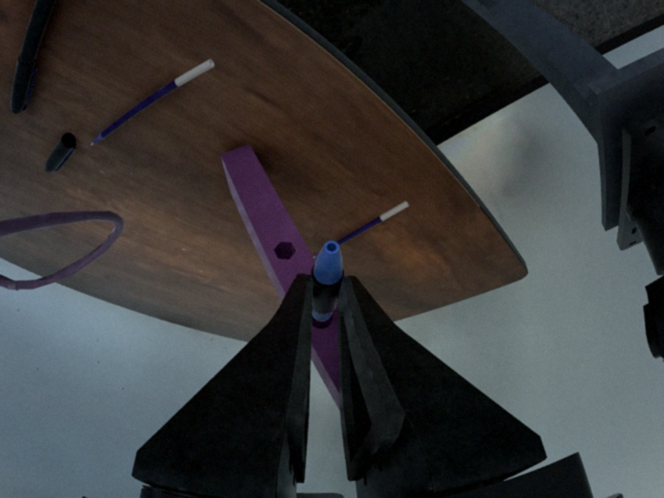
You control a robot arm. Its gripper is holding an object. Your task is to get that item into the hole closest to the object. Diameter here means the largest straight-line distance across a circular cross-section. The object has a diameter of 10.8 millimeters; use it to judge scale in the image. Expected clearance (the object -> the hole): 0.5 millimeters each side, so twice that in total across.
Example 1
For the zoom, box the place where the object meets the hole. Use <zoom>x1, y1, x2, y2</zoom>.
<zoom>260, 260, 360, 360</zoom>
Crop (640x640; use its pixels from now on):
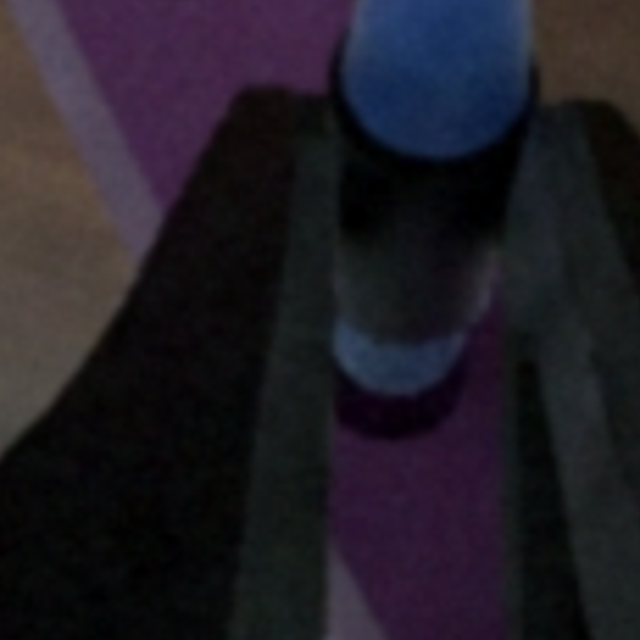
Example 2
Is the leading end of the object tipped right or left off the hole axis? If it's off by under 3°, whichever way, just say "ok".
ok
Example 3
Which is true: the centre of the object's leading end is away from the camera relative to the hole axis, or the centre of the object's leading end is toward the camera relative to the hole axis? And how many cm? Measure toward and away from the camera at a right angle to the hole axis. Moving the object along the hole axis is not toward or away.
Toward, 0.20 cm
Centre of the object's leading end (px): (395, 334)
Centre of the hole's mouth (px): (388, 363)
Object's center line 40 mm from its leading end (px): (437, 64)
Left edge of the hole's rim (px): (308, 352)
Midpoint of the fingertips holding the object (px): (420, 171)
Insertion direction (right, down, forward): [-0.07, 0.50, 0.86]
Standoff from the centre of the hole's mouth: 1.29 cm
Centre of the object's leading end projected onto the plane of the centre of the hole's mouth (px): (388, 389)
